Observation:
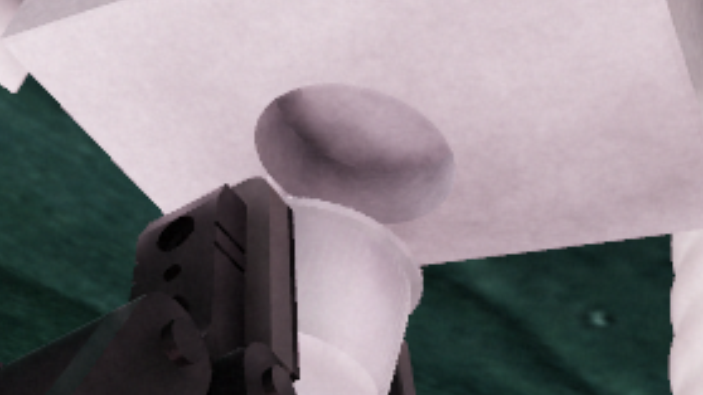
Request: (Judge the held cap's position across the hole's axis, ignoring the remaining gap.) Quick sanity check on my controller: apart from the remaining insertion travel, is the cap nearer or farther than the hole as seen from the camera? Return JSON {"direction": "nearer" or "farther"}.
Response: {"direction": "farther"}
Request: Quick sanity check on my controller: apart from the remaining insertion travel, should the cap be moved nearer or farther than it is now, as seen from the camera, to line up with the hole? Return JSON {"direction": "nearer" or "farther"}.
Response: {"direction": "nearer"}
